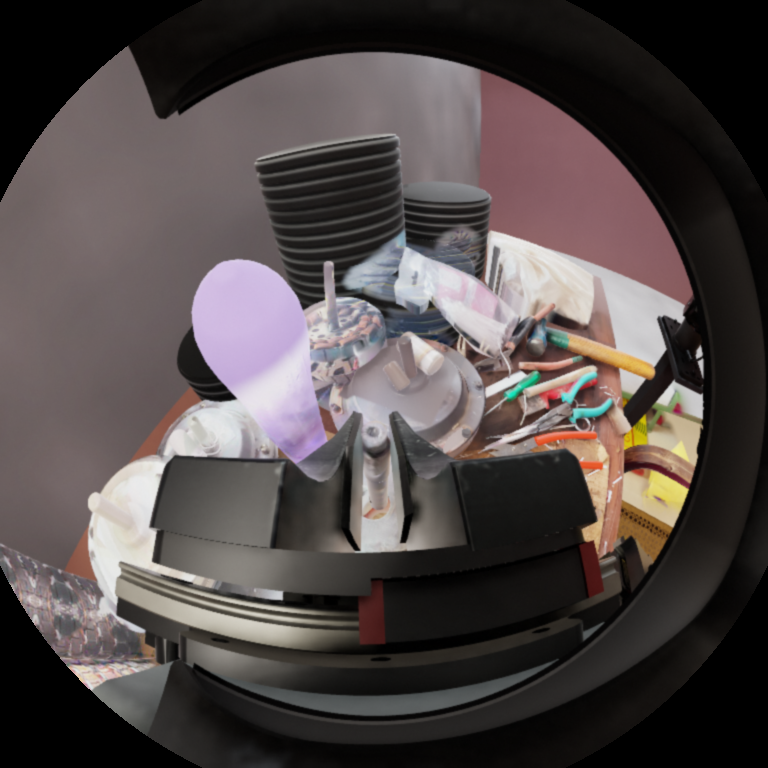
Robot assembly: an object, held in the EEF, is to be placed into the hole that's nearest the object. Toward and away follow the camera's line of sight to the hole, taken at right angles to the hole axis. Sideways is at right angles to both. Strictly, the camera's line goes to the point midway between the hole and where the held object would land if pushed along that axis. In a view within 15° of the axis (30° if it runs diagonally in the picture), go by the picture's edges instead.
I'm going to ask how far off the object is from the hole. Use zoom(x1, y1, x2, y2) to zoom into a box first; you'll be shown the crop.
zoom(340, 450, 440, 550)
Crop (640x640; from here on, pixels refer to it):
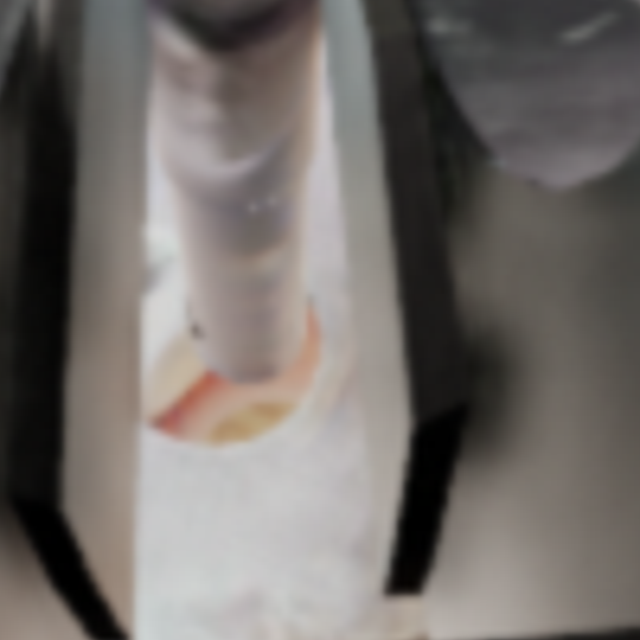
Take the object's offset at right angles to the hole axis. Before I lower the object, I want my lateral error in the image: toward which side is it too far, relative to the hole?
The right.
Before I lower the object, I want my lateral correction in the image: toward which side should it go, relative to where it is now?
The left.
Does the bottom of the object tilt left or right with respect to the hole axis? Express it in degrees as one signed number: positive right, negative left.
-4.2
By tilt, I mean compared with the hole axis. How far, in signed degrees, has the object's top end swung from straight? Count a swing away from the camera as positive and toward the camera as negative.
-1.8°
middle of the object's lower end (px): [249, 333]
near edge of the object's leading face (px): [269, 382]
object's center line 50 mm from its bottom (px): [240, 201]
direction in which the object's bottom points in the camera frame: [0.00, 0.63, 0.78]
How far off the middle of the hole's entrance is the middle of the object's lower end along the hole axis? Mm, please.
Unclear at this size: roughly 0 to 21 mm. A closer look would help.
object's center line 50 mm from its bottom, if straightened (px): [201, 201]
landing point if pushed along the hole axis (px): [251, 340]
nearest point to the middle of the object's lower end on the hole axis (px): [212, 337]
